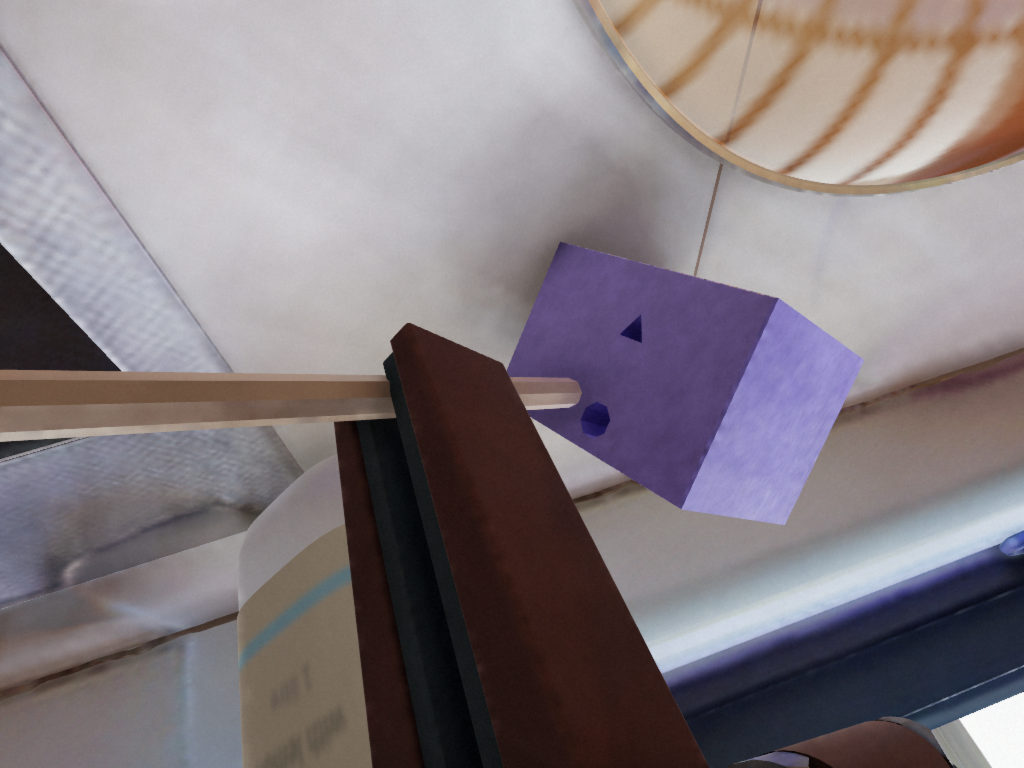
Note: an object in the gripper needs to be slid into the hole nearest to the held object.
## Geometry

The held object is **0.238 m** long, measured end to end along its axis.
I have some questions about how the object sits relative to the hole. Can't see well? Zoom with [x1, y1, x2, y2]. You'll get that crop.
[450, 320, 670, 540]
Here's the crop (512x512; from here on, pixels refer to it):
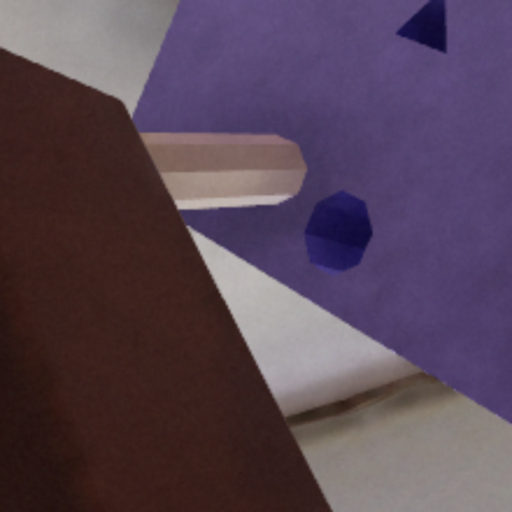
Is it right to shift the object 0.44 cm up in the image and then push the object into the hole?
Not yet. That move goes the wrong way. Swing the object's back end 9° up in the image and 17° away from the camera, pivoting on its leading end. Shift the object 0.44 cm down in the image. Then slide it straight in.
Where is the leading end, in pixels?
(275, 169)
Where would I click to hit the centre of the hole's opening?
(337, 232)
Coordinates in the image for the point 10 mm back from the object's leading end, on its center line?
(226, 170)
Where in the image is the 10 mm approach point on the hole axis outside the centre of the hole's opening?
(274, 215)
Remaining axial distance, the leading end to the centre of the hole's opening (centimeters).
1.16 cm
